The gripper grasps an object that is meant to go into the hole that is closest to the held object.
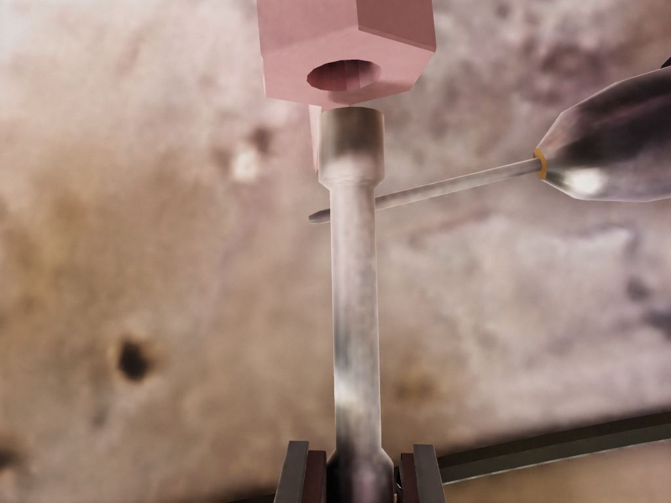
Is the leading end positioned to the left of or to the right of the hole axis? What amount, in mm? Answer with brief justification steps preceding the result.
Leading end at [350, 117], hole at [344, 76]
Gap along the axis ≈ 4.7 mm
Pushed straight in, it lands at [348, 92]
Its miss has a component of 2.2 px to the right
Scale that way ≈ 5.79 px/mm
Offset = 2.2 / 5.79 = 0.4 mm
Answer: right, 0.4 mm
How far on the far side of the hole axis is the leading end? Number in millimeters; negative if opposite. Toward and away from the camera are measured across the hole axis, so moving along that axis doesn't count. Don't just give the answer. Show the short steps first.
Leading end at [350, 117], hole at [344, 76]
Gap along the axis ≈ 4.7 mm
Pushed straight in, it lands at [348, 92]
Its miss has a component of 16.1 px further from the camera
Scale that way ≈ 2.24 px/mm
Offset = 16.1 / 2.24 = 7.2 mm
Answer: 7.2
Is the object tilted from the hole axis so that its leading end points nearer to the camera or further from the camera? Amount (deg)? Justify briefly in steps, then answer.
If it were straight, the object would be seen about 72° from end-on
It's seen about 73° from end-on
Its tail end leans 73 - 72 = 1° further from the camera, so its leading end points nearer to the camera
Answer: nearer, 1°
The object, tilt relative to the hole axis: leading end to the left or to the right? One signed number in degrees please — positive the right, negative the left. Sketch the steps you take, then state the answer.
Leading end at [350, 117]
50 mm back along its center line: [357, 399]
If it were straight, that would be at [376, 399]
The difference has a component of 19.1 px to the left
At about 5.73 px/mm, that's 19.1 / 5.73 = 3.3 mm
Its tail end leans asin(3.3 / 50) = 4° that way, so its leading end points to the right
Answer: 4
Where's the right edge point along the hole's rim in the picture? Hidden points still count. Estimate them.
[382, 72]
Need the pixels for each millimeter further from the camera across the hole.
2.4
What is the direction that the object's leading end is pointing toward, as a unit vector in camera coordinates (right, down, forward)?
[-0.02, -1.00, 0.04]
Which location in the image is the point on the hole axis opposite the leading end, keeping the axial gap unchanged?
[346, 104]
